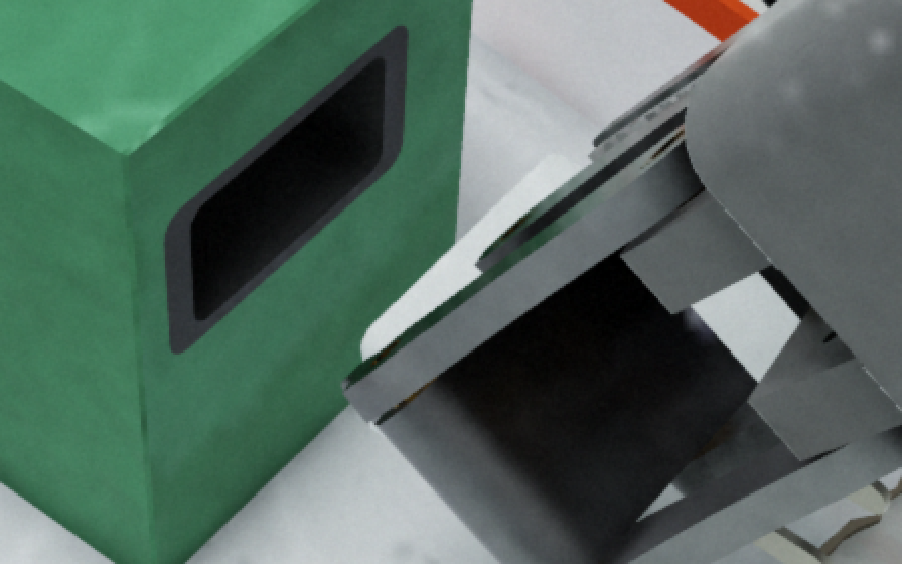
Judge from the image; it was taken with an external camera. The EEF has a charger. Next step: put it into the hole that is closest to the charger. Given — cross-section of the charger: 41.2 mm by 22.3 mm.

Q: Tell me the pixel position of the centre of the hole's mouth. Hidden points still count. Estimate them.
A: (291, 187)
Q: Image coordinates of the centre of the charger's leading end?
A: (461, 288)
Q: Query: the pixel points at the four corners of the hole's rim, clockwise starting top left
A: (189, 215), (386, 49), (381, 163), (194, 329)
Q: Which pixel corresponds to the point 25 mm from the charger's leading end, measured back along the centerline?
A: (609, 381)
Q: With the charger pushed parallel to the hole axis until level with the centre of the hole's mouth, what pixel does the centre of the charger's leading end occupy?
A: (287, 184)
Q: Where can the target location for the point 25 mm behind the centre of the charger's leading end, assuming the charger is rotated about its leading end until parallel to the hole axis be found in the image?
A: (614, 379)
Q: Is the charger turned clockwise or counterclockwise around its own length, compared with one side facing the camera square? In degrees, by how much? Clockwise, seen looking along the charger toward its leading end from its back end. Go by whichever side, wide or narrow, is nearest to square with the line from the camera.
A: 29.8 deg clockwise
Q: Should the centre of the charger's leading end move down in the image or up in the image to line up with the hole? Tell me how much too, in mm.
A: 0 mm
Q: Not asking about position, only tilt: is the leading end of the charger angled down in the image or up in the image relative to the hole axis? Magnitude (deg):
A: 1.2 deg up
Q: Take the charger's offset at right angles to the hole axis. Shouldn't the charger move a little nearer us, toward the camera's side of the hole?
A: No
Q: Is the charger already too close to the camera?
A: Yes
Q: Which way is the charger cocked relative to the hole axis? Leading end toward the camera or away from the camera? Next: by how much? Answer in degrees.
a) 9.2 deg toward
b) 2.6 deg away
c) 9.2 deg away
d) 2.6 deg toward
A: b
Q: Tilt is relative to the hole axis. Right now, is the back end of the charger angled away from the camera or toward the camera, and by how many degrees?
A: Toward the camera, 2.6 degrees
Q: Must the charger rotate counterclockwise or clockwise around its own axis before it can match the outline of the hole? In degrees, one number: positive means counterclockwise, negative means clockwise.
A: -6.1
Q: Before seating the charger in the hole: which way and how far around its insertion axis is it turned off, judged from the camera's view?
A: counterclockwise 6.1°
